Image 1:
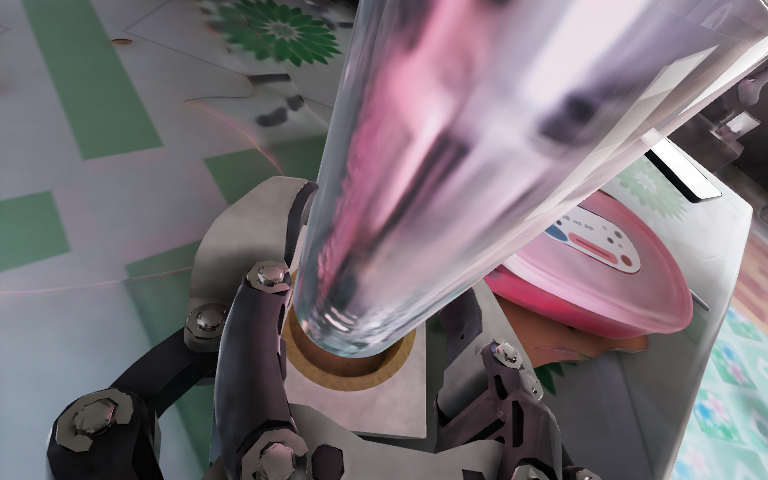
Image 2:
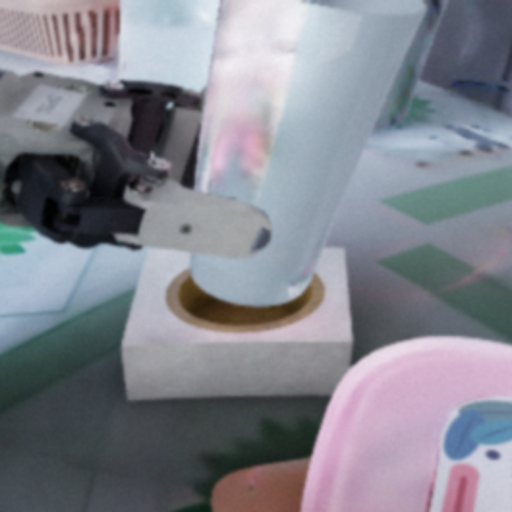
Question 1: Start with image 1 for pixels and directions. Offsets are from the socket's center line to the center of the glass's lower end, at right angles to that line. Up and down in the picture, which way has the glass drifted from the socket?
Up

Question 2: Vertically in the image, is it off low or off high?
High

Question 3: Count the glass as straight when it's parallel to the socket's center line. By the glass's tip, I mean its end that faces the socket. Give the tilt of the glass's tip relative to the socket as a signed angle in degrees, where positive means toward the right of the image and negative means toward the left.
-5°

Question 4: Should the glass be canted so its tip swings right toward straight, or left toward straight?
Right

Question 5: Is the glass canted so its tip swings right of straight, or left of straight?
Left

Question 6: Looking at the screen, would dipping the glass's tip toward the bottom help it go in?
No

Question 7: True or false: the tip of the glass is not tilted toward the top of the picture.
True

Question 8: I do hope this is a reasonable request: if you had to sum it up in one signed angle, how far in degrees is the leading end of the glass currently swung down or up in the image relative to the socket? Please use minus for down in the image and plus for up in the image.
-8°

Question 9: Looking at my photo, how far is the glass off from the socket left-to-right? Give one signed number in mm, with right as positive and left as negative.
-2.4 mm
